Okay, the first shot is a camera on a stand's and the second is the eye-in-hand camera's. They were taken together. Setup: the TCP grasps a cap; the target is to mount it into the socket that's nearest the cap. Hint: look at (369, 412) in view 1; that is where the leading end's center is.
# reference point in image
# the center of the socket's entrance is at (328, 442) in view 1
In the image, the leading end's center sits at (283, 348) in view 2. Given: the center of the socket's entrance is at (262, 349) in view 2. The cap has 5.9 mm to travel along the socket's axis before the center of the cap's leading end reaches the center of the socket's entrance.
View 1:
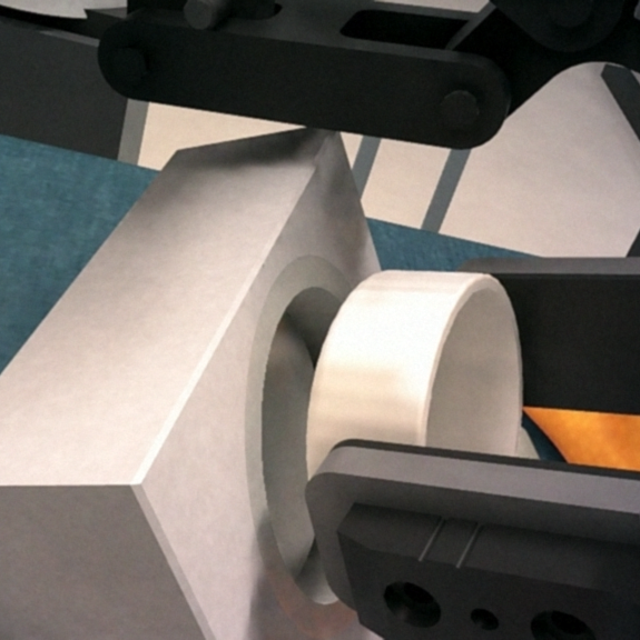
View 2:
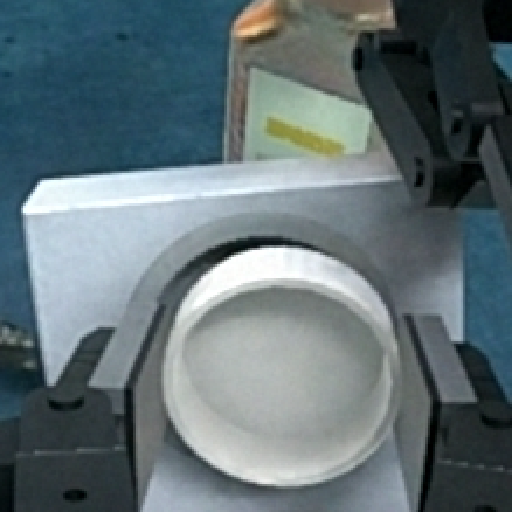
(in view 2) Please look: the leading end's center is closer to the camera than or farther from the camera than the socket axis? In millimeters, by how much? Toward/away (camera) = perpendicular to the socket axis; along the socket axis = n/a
1.4 mm closer

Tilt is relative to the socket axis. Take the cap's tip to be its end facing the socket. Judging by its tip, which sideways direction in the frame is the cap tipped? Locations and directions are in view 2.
Right

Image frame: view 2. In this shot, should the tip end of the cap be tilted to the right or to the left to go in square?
It should be tilted to the left.

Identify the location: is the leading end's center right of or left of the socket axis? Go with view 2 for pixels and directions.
Right

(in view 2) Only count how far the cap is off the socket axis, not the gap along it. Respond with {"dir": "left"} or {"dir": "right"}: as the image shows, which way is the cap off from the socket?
{"dir": "right"}

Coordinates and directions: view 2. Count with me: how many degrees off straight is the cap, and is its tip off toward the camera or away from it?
2 degrees, toward the camera.

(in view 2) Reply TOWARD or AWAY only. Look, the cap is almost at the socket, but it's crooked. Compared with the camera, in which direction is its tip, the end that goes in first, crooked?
TOWARD

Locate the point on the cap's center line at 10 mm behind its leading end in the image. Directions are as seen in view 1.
(437, 422)

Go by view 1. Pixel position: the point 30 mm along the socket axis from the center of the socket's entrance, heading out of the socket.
(546, 436)

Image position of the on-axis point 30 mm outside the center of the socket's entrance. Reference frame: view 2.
(283, 417)

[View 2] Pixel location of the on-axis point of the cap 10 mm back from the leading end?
(282, 373)

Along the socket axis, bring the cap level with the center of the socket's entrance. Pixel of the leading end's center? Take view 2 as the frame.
(279, 336)

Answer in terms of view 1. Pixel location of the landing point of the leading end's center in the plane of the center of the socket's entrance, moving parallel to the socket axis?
(329, 414)

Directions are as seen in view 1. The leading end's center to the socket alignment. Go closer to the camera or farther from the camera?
Closer

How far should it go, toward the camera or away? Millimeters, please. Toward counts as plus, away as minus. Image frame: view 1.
+1.2 mm

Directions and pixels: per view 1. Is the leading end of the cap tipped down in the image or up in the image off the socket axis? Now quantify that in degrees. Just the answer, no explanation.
9° up

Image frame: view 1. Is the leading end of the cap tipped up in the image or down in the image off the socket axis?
Up
